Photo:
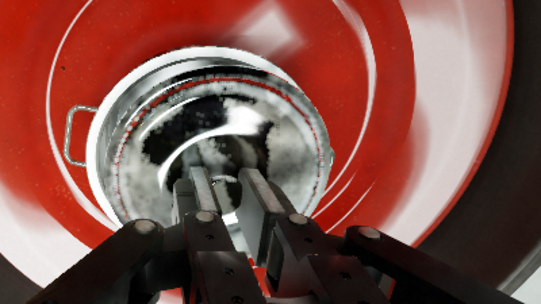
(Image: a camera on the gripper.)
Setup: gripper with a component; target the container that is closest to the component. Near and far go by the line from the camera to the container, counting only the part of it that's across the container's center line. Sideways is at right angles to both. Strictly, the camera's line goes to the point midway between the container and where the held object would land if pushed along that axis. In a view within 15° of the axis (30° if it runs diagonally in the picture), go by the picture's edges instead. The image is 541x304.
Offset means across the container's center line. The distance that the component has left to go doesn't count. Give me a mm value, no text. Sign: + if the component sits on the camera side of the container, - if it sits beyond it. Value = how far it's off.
-7.1

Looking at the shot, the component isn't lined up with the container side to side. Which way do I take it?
Left

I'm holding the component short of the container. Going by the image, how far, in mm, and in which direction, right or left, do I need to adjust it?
4.4 mm, left
